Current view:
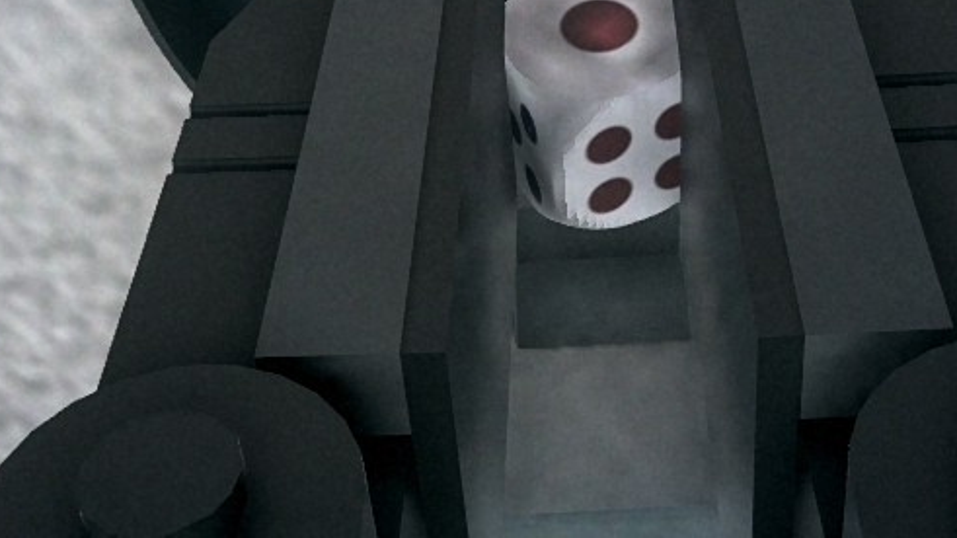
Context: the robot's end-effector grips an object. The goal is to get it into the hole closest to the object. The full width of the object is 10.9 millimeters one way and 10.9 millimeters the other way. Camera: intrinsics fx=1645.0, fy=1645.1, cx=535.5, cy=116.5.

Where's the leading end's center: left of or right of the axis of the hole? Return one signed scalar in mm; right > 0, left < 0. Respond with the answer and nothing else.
0.4
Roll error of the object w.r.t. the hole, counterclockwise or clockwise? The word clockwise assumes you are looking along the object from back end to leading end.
Counterclockwise
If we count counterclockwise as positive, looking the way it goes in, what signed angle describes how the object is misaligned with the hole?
21°
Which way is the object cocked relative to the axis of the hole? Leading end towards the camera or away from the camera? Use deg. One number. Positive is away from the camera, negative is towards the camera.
-1
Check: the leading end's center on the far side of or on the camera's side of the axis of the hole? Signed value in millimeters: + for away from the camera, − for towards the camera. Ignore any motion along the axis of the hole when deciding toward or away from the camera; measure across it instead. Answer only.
-6.9
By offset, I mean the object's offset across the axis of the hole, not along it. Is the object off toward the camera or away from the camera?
toward the camera
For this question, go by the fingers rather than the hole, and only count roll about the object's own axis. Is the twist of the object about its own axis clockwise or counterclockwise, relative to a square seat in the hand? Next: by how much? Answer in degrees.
Counterclockwise, 23 deg
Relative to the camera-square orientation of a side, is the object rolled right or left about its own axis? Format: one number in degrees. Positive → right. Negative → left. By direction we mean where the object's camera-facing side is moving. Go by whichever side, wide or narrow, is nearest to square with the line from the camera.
24
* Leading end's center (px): (603, 160)
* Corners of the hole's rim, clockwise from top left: (510, 208), (682, 198), (700, 339), (514, 350)
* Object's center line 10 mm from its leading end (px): (599, 38)
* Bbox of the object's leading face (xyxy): [484, 73, 728, 255]
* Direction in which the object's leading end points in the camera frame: [0.05, 0.69, 0.72]
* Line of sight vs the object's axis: 43 deg
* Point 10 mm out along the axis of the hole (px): (598, 179)
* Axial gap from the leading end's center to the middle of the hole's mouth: 19.7 mm
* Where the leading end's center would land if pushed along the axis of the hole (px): (609, 351)
